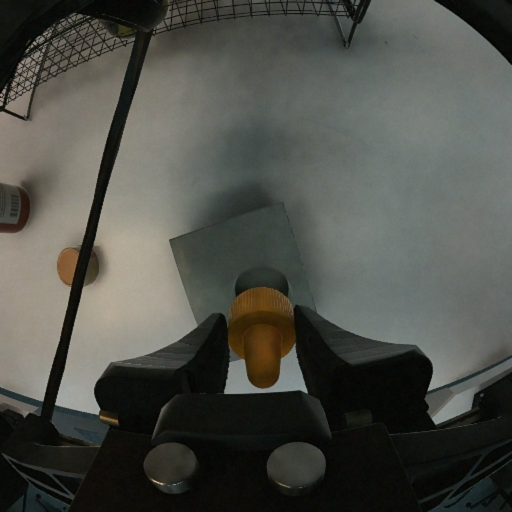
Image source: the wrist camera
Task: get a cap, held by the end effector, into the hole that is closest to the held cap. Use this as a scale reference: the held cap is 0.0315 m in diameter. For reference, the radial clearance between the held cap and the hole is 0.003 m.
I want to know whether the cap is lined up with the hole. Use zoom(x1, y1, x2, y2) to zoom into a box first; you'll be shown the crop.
zoom(150, 200, 350, 400)
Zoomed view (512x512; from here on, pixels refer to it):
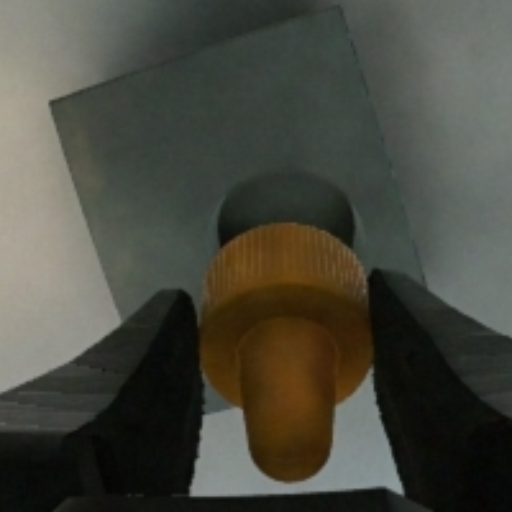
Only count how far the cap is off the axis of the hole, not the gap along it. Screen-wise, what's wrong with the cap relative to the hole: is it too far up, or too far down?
It's too far down on the screen.
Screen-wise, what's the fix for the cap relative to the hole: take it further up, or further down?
Take it further up on the screen.
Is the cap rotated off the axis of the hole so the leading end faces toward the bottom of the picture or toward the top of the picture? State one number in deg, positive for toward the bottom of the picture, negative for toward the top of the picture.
-16
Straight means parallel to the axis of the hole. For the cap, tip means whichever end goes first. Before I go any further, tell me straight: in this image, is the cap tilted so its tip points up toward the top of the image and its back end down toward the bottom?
Yes
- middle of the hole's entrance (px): (285, 249)
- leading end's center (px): (284, 295)
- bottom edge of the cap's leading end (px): (284, 360)
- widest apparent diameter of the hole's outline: 161 px
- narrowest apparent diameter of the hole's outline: 156 px
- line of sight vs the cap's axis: 32°
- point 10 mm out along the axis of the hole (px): (285, 258)
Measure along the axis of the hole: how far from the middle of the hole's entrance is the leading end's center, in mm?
Can't tell exactly when looking along the axis: roughly 17 to 33 mm. A side view would help.
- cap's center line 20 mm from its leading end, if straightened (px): (283, 327)
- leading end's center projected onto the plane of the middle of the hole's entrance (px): (285, 263)
